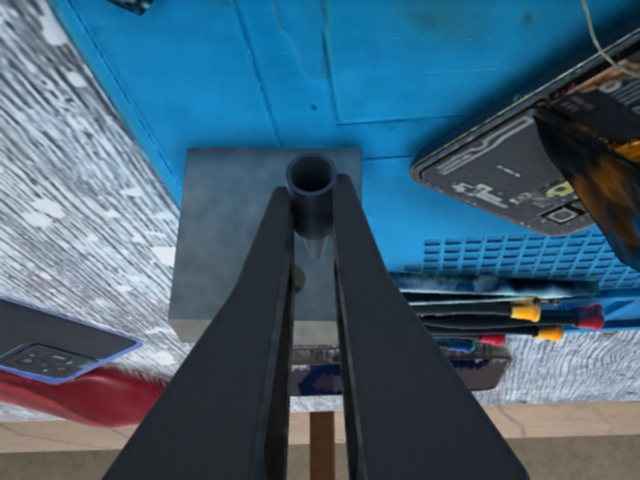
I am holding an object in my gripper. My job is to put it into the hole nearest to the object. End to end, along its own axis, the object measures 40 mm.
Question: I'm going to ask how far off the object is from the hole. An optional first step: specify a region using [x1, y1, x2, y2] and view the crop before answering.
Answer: [240, 180, 400, 340]
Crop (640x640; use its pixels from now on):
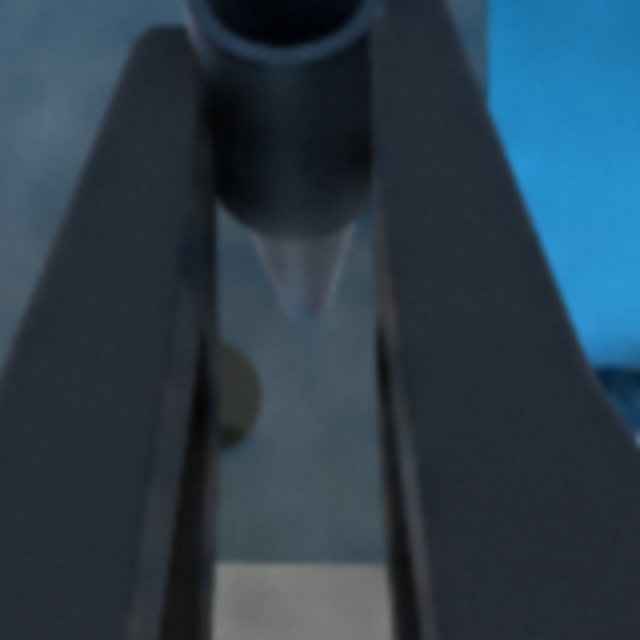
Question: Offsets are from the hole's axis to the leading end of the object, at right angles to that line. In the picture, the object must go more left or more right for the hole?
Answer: More left
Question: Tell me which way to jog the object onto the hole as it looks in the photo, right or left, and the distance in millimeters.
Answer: Left, 8.1 millimeters
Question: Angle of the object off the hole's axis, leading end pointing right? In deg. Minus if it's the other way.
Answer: 0
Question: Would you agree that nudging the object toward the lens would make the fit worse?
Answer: Yes
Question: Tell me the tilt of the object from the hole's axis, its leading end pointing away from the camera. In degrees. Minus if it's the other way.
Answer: 0
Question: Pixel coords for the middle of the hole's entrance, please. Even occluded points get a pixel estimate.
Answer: (192, 397)
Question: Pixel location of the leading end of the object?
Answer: (306, 302)
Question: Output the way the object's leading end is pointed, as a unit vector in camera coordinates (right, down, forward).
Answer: [0.01, 0.43, 0.90]
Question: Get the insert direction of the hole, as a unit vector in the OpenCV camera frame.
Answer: [0.02, 0.43, 0.90]
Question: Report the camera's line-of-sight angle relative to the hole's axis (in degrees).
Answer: 23°
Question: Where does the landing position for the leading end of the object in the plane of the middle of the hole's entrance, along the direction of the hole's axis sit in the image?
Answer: (315, 445)
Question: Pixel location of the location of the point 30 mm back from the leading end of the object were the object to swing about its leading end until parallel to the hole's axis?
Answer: (293, 68)
